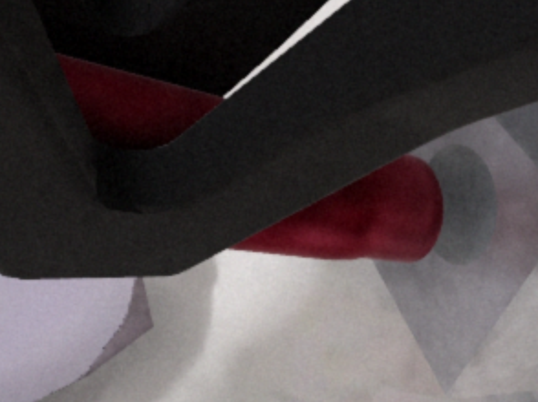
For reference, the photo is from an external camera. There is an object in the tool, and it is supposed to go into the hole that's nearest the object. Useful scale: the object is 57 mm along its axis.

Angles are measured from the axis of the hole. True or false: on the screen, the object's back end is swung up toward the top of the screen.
True
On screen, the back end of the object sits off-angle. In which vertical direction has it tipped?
Up
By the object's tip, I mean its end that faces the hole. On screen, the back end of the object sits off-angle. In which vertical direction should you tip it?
Down
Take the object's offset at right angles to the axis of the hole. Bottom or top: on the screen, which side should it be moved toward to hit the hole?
top
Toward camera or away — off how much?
1.5 mm away from the camera.
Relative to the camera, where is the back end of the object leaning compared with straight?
Toward the camera
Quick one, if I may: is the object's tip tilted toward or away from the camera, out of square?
Away
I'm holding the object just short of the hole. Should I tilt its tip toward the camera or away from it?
Toward the camera.
